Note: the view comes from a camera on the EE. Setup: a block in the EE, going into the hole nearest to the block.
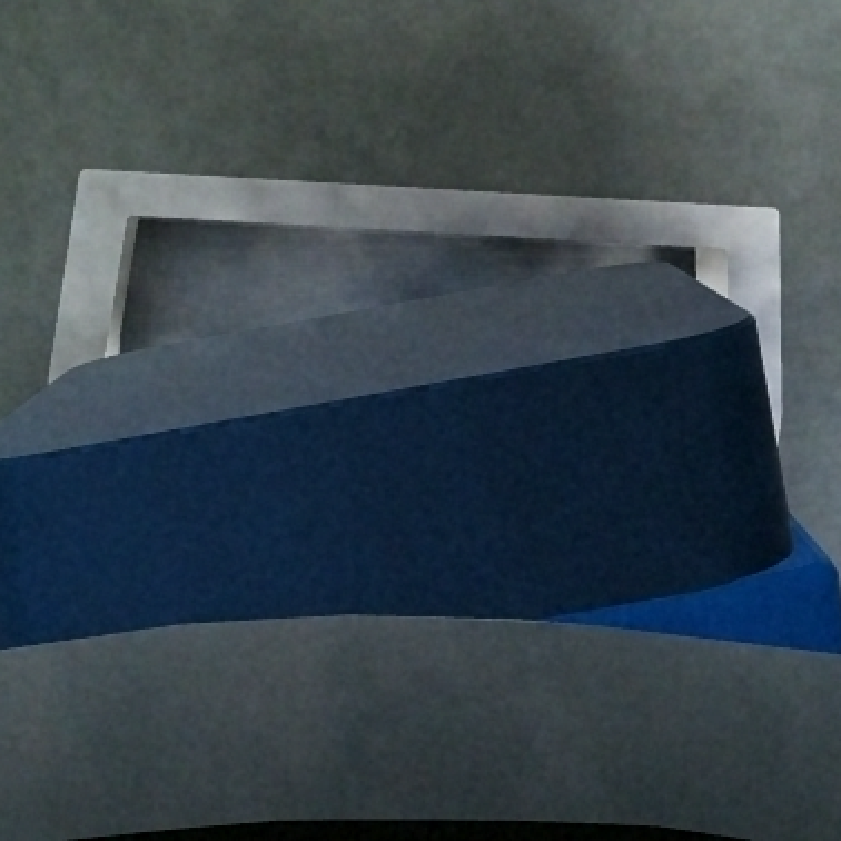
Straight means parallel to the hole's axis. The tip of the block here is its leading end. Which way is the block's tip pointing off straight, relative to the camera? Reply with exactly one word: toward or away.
away

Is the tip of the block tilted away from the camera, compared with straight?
Yes

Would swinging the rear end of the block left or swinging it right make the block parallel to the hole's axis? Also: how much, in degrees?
1 degree right

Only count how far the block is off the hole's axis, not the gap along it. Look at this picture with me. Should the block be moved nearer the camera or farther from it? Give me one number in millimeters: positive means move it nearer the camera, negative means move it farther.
+4.6 mm

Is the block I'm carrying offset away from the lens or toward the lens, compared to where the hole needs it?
It's offset away from the lens.

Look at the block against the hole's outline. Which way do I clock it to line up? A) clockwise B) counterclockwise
A

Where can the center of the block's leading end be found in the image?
[418, 574]

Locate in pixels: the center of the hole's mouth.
[410, 494]

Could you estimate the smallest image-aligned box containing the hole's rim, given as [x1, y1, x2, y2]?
[88, 213, 750, 751]

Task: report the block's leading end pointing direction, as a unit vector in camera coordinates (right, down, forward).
[0.01, -0.05, 1.00]

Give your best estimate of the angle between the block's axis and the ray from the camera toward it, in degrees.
14

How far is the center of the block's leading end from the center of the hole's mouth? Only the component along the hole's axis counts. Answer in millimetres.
10.3 mm

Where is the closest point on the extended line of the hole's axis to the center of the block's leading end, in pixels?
[414, 533]

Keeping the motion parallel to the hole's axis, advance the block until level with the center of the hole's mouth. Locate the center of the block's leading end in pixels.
[415, 533]
